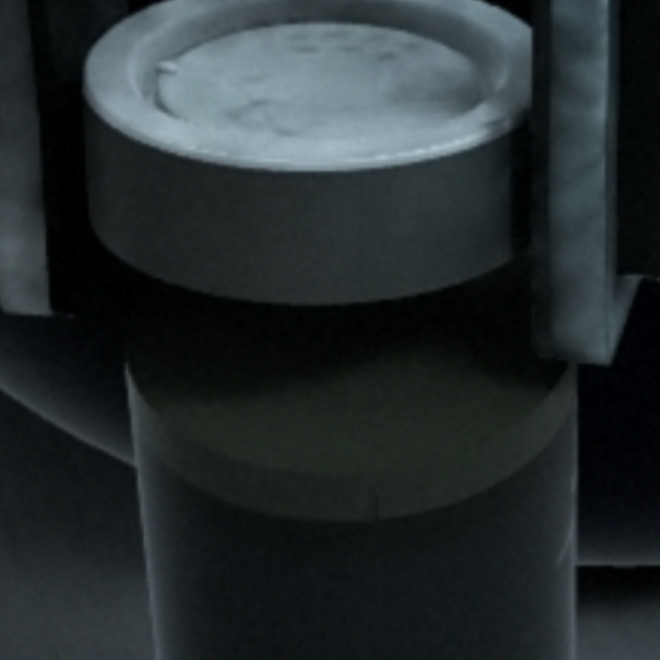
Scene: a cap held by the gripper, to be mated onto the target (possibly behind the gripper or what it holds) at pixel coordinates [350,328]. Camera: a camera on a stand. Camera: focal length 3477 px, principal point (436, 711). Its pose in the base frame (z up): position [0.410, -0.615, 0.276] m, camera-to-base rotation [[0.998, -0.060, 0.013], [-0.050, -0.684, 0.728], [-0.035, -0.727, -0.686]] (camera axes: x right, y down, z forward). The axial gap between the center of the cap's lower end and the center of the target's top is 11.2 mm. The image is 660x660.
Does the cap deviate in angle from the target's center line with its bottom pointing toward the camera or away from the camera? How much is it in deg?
Toward, 10.1 degrees
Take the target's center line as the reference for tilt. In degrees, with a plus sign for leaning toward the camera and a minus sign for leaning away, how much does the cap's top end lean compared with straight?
-10.1°
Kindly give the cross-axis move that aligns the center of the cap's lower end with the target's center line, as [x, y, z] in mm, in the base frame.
[1.9, -3.9, 0.0]
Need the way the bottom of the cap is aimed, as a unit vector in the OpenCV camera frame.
[0.00, 0.84, 0.55]
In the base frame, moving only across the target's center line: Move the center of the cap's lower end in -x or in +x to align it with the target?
+x
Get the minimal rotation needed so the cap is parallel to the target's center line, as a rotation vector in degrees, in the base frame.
[10, -2, 0]
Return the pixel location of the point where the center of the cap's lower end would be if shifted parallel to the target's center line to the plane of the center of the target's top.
(327, 303)
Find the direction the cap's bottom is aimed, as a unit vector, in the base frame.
[-0.04, -0.18, -0.98]
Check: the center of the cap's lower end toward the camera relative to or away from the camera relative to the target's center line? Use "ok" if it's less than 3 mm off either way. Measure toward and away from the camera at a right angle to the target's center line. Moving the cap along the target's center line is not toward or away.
Away
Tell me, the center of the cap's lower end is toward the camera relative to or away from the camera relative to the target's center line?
Away
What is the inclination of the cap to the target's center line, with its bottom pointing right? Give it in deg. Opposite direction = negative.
-2.5
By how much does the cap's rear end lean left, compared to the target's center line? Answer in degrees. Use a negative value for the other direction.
-2.5
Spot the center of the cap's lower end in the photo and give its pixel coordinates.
(320, 201)
